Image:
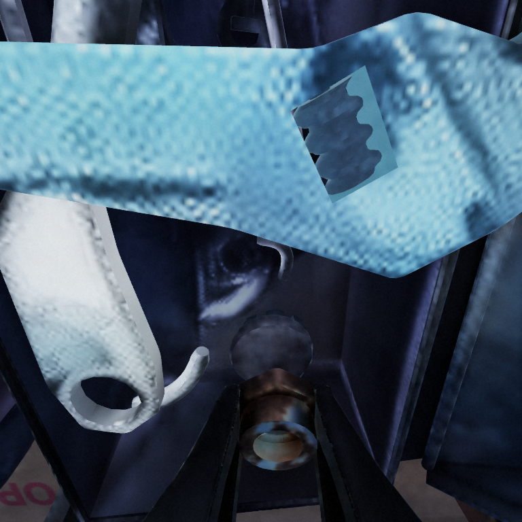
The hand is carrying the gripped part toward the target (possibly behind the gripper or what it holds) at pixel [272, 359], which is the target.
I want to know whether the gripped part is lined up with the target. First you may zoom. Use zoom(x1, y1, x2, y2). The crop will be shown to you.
zoom(140, 280, 350, 490)
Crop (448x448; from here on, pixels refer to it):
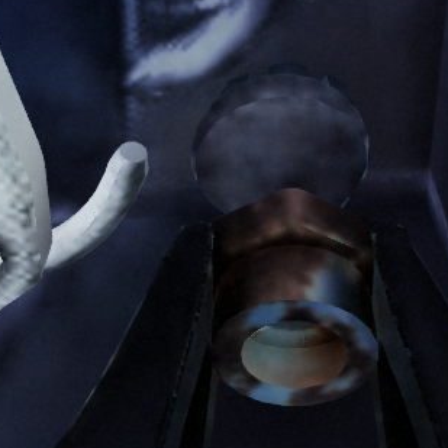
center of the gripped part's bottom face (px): (291, 251)
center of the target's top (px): (281, 169)
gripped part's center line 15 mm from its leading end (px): (294, 348)
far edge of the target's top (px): (289, 231)
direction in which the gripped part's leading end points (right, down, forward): [0.02, -0.43, 0.90]
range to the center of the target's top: 11.5 cm
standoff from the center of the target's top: 15.2 mm
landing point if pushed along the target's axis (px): (282, 177)
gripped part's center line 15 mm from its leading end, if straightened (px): (302, 348)

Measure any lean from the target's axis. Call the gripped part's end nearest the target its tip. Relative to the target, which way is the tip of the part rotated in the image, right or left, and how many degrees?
Right, 4 degrees

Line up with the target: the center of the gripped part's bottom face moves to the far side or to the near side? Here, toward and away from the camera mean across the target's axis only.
near side

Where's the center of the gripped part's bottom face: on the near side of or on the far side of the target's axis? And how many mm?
far side, 2.0 mm
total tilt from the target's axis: 4 degrees
